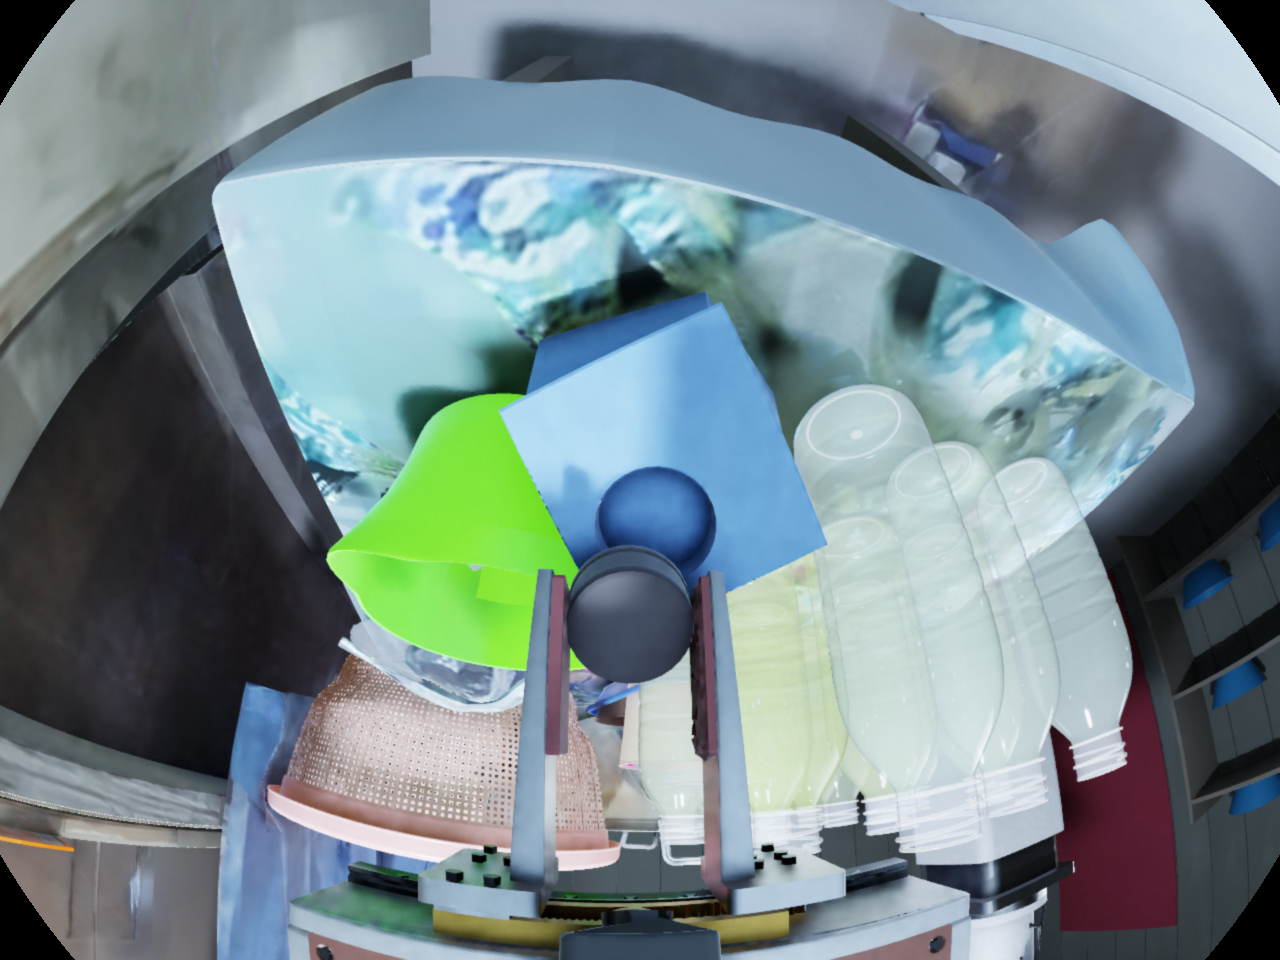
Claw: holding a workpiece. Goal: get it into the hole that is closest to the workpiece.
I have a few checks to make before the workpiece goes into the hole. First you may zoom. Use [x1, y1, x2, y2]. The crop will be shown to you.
[340, 420, 760, 840]
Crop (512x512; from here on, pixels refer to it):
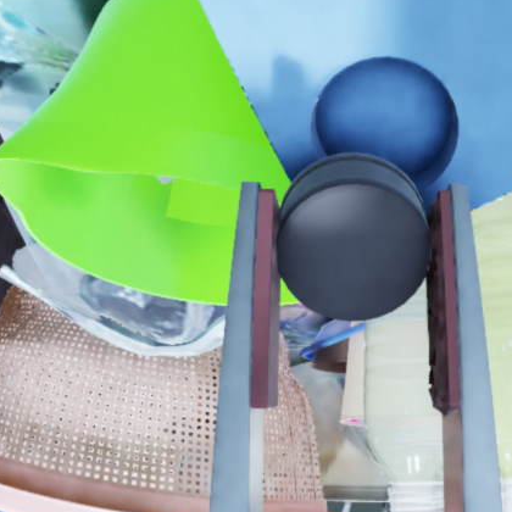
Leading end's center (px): (352, 220)
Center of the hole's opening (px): (384, 130)
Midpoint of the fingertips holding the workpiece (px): (353, 205)
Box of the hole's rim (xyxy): [310, 56, 458, 200]
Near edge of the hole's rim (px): (387, 56)
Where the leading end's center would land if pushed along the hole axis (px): (352, 213)

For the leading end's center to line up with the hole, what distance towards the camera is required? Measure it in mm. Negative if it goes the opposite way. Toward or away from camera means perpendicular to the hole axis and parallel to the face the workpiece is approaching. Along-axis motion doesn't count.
20.7

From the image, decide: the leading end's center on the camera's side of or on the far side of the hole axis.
Far side

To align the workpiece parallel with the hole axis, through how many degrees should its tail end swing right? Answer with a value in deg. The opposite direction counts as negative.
-3

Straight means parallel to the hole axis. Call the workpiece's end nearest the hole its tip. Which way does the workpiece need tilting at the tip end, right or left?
Right
